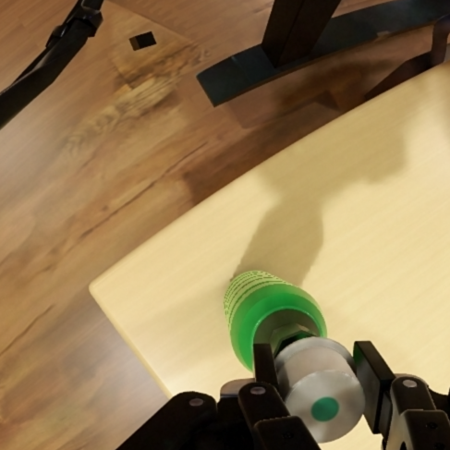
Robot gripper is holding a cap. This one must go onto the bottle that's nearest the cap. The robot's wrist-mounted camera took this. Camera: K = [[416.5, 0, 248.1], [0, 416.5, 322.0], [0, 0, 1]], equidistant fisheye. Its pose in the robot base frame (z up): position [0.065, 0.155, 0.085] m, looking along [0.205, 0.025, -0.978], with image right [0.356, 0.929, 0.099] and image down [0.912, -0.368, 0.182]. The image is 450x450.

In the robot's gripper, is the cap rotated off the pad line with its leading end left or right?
Left

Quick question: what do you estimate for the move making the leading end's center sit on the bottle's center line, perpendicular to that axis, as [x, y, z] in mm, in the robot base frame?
[4.4, 2.6, 0.0]

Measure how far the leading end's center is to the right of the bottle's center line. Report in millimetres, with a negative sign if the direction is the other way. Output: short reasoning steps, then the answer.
Leading end at (312, 378), bottle at (300, 359)
Gap along the axis ≈ 39.6 mm
Pushed straight on, it lands at (292, 353)
Its miss has a component of 8.0 px left
Scale that way ≈ 2.0 px/mm
Offset = 8.0 / 2.0 = 4.0 mm
So: -4.0

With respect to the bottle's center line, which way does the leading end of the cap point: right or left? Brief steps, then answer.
Leading end at (312, 378)
20 mm back along its center line: (323, 404)
If it were straight, that would be at (326, 396)
The difference has a component of 2.0 px left
At about 2.73 px/mm, that's 2.0 / 2.73 = 0.7 mm
Its tail end leans asin(0.7 / 20) = 2° that way, so its leading end points right
So: Right

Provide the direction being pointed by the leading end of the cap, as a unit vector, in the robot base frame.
[-0.14, 0.09, -0.99]

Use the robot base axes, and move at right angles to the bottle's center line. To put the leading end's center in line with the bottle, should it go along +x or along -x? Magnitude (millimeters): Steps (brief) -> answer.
Move right ≈ 4.0 mm, along [0.36, 0.93, 0.00]
Move toward the bottom of the picture ≈ 3.1 mm, along [0.93, -0.36, 0.00]
x: 4.0 × 0.36 + 3.1 × 0.93 = 4.3 mm
So: +x, 4.3 mm

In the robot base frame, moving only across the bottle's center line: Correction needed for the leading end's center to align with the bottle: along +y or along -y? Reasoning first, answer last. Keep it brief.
Move right ≈ 4.0 mm, along [0.36, 0.93, 0.00]
Move toward the bottom of the picture ≈ 3.1 mm, along [0.93, -0.36, 0.00]
y: 4.0 × 0.93 + 3.1 × -0.36 = 2.6 mm
So: +y

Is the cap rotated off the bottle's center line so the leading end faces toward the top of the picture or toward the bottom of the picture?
Up

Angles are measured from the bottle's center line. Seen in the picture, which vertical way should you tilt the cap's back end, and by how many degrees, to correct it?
Up, 9°

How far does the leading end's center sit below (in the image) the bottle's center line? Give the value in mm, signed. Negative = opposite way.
-3.1
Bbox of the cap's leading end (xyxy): [267, 335, 355, 417]
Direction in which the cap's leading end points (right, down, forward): [-0.06, -0.34, 0.94]
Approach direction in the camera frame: [-0.10, -0.18, 0.98]
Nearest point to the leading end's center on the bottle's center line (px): (321, 385)
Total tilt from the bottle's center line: 10 degrees
